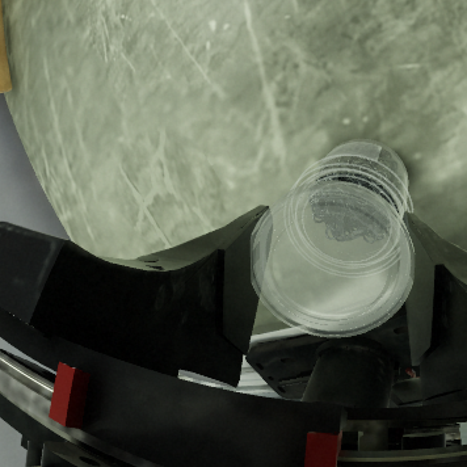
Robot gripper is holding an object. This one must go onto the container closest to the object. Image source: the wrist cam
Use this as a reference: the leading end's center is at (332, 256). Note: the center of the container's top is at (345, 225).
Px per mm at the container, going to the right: 2.2
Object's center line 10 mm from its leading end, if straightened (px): (325, 272)
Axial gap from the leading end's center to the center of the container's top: 29 mm
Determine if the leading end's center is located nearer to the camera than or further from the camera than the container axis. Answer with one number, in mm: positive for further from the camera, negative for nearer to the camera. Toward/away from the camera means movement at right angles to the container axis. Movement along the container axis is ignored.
-3
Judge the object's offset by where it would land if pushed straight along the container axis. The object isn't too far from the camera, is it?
No, it isn't.
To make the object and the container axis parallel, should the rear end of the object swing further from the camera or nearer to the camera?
Further
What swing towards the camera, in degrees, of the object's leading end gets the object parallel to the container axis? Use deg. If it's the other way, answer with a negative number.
13
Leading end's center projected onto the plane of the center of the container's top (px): (347, 220)
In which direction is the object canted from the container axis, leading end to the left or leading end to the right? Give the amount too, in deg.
5° left
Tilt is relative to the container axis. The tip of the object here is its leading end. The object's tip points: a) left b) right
a
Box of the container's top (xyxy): [294, 175, 400, 269]
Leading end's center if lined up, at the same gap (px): (330, 262)
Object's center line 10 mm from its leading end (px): (330, 268)
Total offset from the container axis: 3 mm
